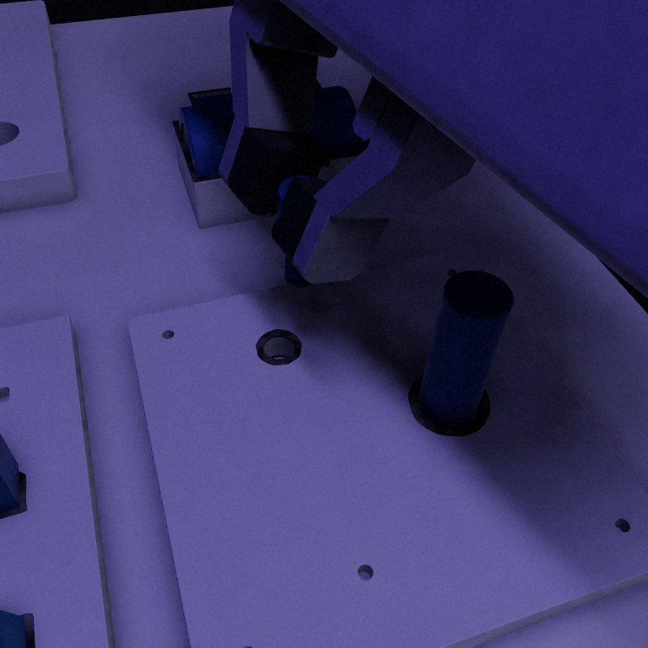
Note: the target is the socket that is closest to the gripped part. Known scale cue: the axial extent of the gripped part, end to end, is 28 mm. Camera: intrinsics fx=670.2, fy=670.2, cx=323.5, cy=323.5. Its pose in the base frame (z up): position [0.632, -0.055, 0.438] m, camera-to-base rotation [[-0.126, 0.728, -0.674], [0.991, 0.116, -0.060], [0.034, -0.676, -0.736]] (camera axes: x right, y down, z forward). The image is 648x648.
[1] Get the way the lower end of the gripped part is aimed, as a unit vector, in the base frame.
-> [-0.02, -0.03, -1.00]
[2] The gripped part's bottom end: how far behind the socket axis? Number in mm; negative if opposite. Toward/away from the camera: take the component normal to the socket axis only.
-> +3.5
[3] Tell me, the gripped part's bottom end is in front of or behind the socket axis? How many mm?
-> 3.5 mm behind
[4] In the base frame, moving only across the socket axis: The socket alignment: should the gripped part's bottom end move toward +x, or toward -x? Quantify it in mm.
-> 4.4 mm +x
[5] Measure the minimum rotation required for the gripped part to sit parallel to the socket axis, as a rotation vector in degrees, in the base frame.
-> [2, -1, 0]
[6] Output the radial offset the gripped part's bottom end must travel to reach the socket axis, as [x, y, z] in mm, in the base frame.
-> [4.4, -5.1, 0.0]
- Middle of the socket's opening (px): (279, 347)
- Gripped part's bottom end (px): (299, 277)
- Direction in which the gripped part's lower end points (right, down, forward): [-0.07, 0.66, 0.75]
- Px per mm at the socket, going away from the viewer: 2.7
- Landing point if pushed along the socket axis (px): (299, 337)
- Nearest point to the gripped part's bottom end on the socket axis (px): (277, 286)
